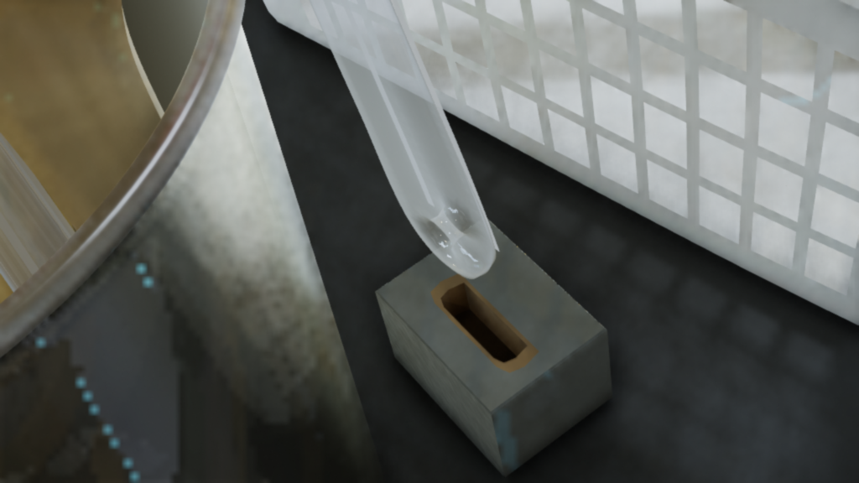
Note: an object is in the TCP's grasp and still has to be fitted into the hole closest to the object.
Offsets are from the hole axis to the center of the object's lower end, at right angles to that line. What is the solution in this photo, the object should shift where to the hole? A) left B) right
B
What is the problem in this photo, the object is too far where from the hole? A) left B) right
A
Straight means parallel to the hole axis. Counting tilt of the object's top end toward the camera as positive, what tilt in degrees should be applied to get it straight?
2°
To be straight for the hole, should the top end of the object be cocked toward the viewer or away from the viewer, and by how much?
Toward the viewer, 2°
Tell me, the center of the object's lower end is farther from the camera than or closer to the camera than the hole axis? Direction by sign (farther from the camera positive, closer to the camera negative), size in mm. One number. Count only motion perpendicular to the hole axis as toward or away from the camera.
-1.3
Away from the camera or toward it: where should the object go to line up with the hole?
Away from it
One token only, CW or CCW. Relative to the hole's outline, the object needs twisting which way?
CW
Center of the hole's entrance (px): (481,322)
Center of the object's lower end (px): (462,265)
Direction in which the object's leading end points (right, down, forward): [0.26, 0.61, 0.75]
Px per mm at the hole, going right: 4.7
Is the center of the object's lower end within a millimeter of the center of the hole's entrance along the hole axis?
No
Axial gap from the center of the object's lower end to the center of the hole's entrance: 22.4 mm
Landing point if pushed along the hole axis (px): (476,328)
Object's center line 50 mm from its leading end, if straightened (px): (425,90)
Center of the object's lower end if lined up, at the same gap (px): (468,259)
